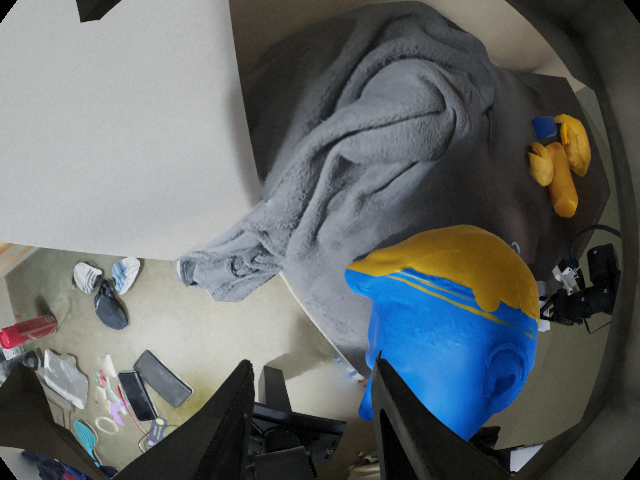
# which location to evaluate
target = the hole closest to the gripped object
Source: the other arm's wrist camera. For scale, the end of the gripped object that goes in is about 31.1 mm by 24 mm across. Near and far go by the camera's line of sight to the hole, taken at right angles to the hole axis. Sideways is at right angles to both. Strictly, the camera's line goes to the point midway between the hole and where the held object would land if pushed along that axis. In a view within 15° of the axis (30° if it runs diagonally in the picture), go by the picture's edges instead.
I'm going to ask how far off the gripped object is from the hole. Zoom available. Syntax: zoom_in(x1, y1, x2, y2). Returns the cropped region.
zoom_in(500, 260, 600, 360)
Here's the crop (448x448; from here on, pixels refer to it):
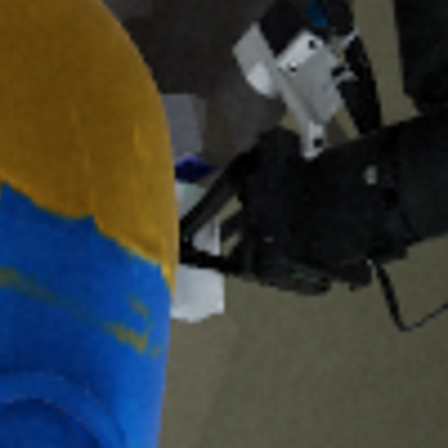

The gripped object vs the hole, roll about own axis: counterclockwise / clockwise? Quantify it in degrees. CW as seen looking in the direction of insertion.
Can't tell exactly from this view: somewhere between 19 degrees clockwise and 21 degrees counterclockwise. A closer look or another angle would help.

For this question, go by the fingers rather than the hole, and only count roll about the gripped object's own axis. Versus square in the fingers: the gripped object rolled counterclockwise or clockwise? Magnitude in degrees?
Unclear from this view: probably between 21 degrees clockwise and 18 degrees counterclockwise. A closer look or another angle would help.

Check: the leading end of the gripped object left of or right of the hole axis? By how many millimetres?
Unclear from this view: somewhere between 6.0 mm left and 6.0 mm right. I'd look again from closer, or from another side.

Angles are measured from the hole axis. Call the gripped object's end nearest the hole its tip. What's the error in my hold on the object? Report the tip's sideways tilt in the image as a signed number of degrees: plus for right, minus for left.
8°

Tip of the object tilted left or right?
Right

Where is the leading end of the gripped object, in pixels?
(182, 194)

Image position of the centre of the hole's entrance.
(183, 173)

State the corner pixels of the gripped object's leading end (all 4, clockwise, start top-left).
(150, 196), (179, 181), (213, 191), (184, 206)

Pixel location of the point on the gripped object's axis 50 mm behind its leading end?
(186, 282)

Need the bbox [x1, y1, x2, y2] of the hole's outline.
[153, 159, 213, 186]

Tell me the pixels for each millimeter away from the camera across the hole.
0.6

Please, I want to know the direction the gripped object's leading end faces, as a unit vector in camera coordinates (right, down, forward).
[0.28, -0.82, 0.50]

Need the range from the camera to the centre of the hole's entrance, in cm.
73.0 cm

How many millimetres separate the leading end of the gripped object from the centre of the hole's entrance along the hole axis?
Hard to tell from this far: roughly 0 to 58 mm. A closer look would settle it.

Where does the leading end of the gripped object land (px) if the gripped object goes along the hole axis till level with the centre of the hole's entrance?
(177, 173)

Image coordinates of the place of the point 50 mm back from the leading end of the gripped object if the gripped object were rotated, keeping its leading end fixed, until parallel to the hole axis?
(199, 280)
